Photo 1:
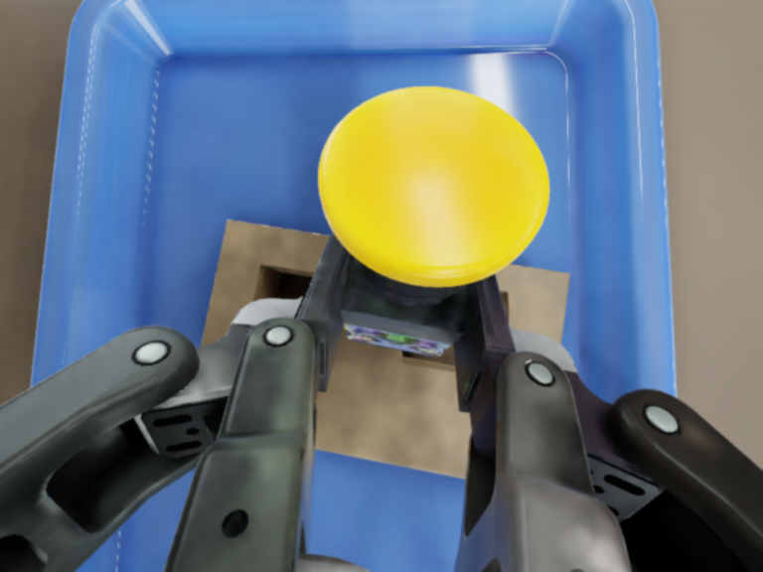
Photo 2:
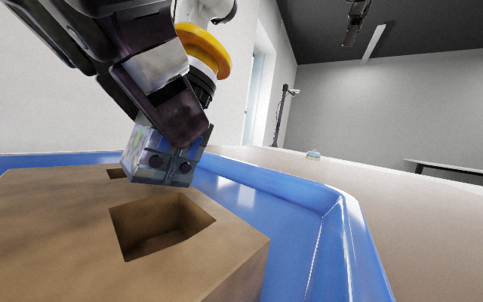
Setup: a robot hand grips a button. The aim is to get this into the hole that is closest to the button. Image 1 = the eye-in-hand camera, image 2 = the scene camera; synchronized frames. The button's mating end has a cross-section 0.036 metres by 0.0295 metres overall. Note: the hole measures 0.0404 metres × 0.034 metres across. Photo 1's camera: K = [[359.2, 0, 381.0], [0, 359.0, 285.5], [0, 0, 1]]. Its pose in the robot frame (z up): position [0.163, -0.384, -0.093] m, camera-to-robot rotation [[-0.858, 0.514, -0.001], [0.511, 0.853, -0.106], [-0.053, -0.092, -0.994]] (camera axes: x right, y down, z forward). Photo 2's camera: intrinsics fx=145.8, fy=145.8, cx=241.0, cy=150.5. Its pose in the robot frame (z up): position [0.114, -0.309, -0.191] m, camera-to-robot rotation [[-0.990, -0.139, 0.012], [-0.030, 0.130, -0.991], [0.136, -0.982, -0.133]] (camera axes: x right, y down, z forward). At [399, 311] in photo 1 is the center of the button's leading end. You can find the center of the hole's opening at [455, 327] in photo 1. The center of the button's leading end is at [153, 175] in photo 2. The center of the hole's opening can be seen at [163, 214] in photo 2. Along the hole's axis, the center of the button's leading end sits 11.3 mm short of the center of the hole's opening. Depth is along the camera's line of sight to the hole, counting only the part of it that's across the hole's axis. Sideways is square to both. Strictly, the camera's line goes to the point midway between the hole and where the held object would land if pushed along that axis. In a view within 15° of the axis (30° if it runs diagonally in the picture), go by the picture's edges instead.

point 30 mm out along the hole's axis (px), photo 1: [470, 329]
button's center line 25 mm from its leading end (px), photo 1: [406, 286]
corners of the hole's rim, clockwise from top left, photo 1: [410, 275], [514, 292], [501, 381], [396, 362]
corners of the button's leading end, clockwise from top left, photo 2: [118, 162], [166, 170], [190, 189], [131, 184]
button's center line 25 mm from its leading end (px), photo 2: [170, 134]
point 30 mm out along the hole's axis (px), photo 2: [167, 150]
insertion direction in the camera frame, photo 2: [-0.14, 0.98, 0.13]
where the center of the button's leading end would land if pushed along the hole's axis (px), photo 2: [152, 194]
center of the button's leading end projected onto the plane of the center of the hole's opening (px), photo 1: [399, 311]
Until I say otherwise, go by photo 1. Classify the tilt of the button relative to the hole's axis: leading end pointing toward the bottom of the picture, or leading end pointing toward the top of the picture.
down
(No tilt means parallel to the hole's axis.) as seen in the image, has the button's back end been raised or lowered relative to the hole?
it's been raised.
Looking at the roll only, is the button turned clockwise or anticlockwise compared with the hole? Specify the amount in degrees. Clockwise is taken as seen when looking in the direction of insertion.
clockwise, 1 deg
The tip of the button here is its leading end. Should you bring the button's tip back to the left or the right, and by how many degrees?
The right, 4°
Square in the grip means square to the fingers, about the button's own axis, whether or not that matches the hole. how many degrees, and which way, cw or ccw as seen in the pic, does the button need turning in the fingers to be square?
3° ccw
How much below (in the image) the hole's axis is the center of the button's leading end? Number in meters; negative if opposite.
-0.0060
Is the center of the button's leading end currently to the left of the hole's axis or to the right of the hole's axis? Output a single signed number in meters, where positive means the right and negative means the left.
-0.0214
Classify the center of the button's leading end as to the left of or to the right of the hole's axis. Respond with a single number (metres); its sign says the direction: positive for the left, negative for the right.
0.0214
